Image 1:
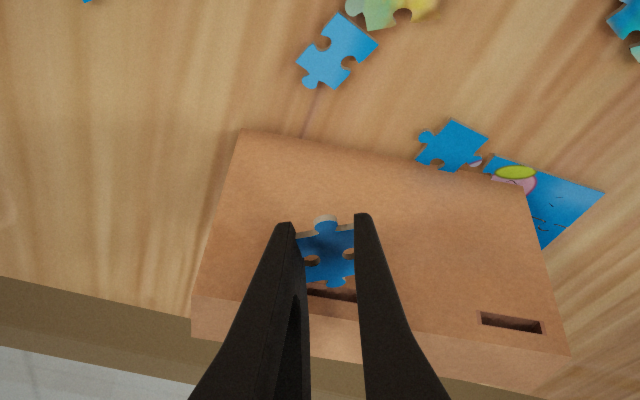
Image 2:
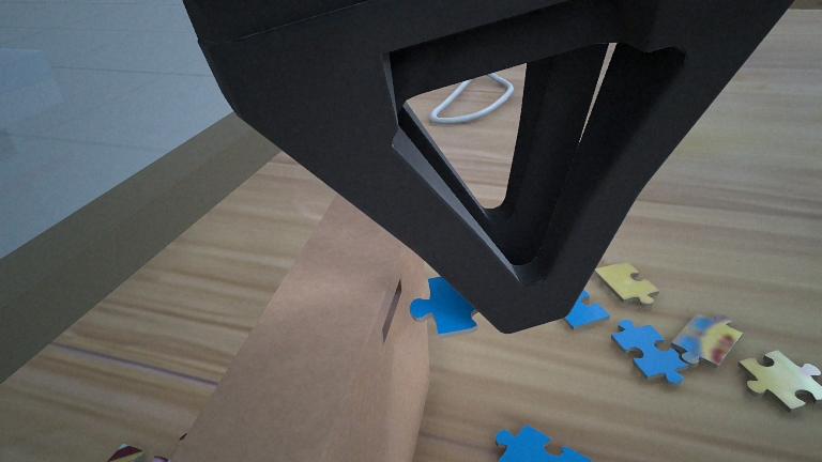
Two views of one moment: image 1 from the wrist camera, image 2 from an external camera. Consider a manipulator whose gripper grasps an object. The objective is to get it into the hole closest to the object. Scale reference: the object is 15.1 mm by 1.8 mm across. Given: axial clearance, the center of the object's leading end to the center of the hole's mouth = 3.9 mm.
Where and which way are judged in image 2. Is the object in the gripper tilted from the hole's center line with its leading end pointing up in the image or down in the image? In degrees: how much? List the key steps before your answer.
Leading end at (410, 311)
10 mm back along its center line: (456, 303)
If it were straight, that would be at (456, 316)
The difference has a component of 12.7 px up in the image
At about 4.76 px/mm, that's 12.7 / 4.76 = 2.7 mm
Its rear end leans asin(2.7 / 10) = 16° that way, so its leading end points down in the image
Answer: Down, 16 degrees
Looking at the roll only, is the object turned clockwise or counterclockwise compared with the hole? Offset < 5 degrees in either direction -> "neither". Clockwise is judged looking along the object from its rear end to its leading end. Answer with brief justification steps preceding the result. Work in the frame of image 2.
Across its leading end, its midline runs from (408, 302) to (411, 321)
Matched to the hole, that would run from (409, 304) to (411, 319)
So it's rolled about 12° counterclockwise
Answer: Counterclockwise
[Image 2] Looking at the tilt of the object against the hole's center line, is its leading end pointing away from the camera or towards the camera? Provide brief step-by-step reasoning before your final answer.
If it were straight, the object would be seen about 79° from end-on
It's seen about 87° from end-on
Its rear end leans 87 - 79 = 8° away from the camera, so its leading end points towards the camera
Answer: Towards
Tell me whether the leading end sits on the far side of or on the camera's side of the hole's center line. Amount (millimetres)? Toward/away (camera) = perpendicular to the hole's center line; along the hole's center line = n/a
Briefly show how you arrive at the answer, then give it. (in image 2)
Image 2: leading end at (410, 311), hole at (392, 309)
Image 1: leading end at (335, 284), hole at (331, 292)
Let g be the gap along the axis, d the offset away from image 2's camera, and s the offset downward in image 2
s ≈ 0.3 mm
In image 2 it looks 3.8 mm out along the axis: 0.98 g + 0.22 d = 3.8
In image 1 it looks 0.3 mm across the axis (right is positive): -0.89 d + 0.46 s = 0.3
Solving: g = 3.9 mm, d = -0.2 mm
Answer: Camera's side, 0.2 mm
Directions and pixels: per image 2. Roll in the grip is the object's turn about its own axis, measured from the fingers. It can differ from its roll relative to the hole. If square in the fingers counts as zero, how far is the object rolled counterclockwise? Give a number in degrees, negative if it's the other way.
+7
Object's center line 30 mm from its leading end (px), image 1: (324, 217)
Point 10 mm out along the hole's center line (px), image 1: (339, 271)
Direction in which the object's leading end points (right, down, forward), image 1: [0.10, 0.61, 0.79]
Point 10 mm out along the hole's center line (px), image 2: (438, 313)
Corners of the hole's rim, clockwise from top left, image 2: (400, 277), (401, 291), (383, 344), (382, 329)
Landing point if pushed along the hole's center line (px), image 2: (392, 310)
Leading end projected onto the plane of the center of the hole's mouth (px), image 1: (332, 292)
